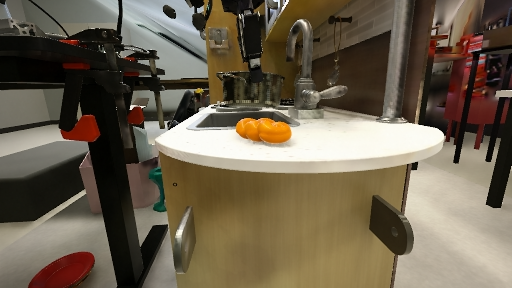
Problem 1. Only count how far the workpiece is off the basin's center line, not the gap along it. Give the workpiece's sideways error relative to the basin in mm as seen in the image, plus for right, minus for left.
+18.0 mm
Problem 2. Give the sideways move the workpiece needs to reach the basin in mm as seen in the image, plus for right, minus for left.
-18.0 mm
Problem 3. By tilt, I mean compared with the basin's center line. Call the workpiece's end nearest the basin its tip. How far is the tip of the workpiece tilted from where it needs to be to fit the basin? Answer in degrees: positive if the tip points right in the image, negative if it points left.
-4°
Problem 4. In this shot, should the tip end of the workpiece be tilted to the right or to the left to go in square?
It should be tilted to the right.
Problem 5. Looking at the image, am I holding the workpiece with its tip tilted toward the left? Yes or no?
Yes
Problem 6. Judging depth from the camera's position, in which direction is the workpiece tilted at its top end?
Away from the camera's position
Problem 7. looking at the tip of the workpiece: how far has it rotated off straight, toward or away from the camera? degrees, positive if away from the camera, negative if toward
-6°
